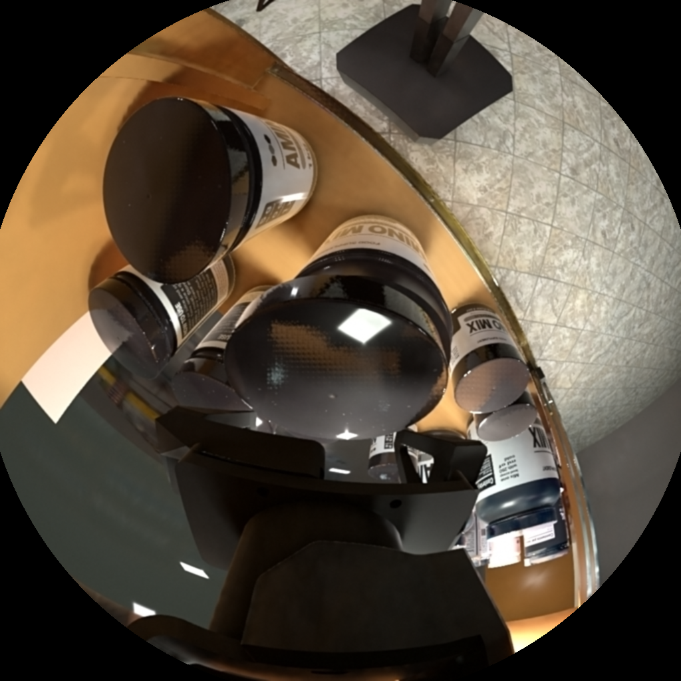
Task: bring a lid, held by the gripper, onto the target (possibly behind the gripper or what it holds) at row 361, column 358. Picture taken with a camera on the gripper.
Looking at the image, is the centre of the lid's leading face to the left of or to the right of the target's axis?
Left
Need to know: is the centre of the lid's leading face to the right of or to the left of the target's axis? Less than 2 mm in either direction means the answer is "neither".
Left
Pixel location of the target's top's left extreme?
(270, 342)
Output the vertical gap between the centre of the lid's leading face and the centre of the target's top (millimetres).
10.2 mm
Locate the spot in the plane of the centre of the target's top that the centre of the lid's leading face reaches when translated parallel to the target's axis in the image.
(338, 356)
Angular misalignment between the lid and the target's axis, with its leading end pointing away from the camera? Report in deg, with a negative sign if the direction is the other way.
-5
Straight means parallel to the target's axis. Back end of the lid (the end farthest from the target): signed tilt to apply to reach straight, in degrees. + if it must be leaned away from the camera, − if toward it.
-5°
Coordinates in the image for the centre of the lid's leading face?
(335, 368)
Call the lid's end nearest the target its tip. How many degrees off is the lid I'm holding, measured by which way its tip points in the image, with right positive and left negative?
-6°
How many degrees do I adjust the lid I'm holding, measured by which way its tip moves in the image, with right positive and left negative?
6°
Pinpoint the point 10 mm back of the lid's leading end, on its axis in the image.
(334, 381)
